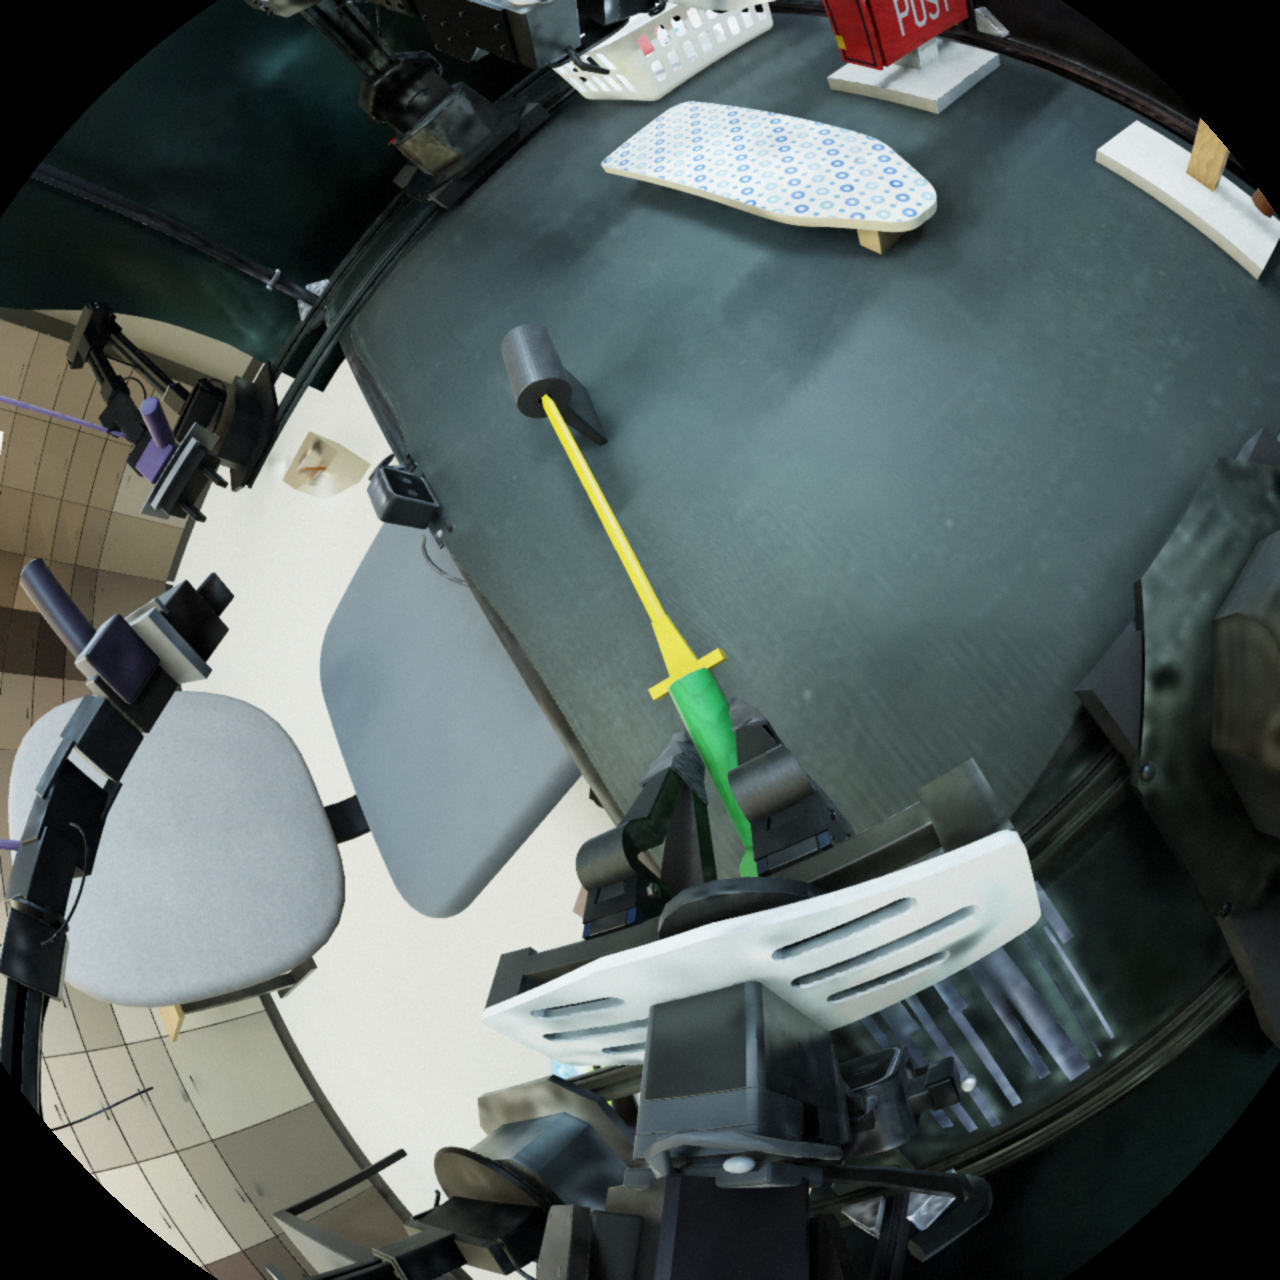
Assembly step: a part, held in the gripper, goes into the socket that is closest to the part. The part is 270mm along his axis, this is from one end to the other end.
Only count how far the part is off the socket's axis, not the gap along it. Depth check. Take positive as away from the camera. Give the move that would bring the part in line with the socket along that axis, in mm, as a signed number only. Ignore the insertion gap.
+6.7
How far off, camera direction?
6.7 mm too close to the camera.
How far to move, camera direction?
6.7 mm away from the camera.
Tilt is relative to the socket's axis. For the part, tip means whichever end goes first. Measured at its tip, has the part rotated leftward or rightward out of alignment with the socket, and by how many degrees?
Leftward, 6°
